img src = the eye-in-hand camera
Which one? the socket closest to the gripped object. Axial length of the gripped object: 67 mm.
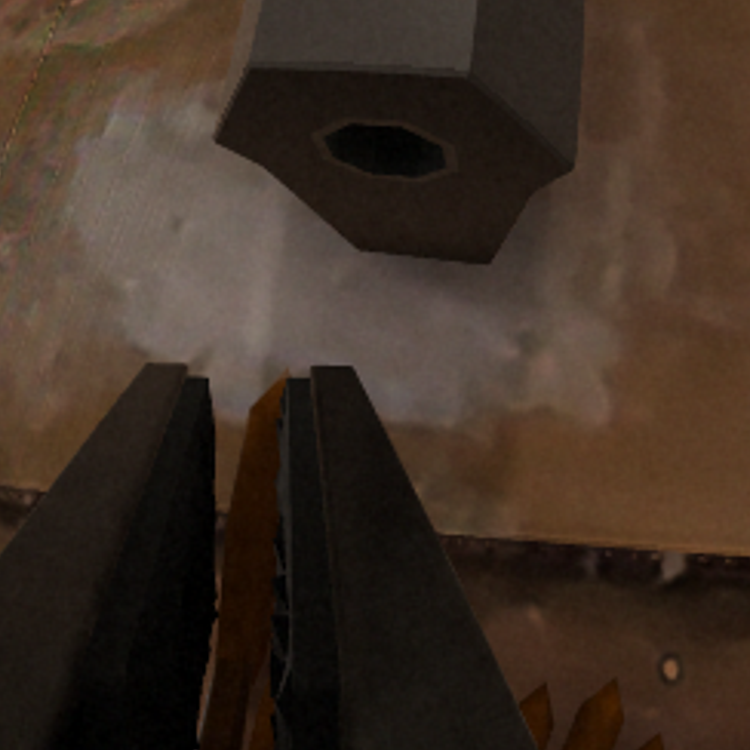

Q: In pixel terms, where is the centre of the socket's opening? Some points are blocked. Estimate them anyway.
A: (385, 152)

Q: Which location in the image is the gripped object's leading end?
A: (287, 366)

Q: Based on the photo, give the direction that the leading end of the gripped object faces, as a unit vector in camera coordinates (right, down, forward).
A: [0.17, -0.97, 0.14]

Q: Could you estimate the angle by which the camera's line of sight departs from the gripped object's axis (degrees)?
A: 78

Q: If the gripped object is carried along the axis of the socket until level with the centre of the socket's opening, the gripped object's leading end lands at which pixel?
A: (323, 172)

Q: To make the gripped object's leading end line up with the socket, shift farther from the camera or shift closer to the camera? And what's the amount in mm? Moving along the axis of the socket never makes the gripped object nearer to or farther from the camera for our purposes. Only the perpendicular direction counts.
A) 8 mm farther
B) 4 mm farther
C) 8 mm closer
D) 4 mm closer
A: C

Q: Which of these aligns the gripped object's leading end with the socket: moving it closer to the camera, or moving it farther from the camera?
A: closer

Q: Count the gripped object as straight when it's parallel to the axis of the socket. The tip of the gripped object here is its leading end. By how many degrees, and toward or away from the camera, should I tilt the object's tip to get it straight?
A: 4 degrees, toward the camera.

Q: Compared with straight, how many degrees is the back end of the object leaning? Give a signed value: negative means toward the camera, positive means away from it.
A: -4°

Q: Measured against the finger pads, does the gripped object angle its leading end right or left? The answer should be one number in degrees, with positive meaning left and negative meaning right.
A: -9

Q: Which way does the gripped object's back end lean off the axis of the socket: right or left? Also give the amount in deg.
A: 0°
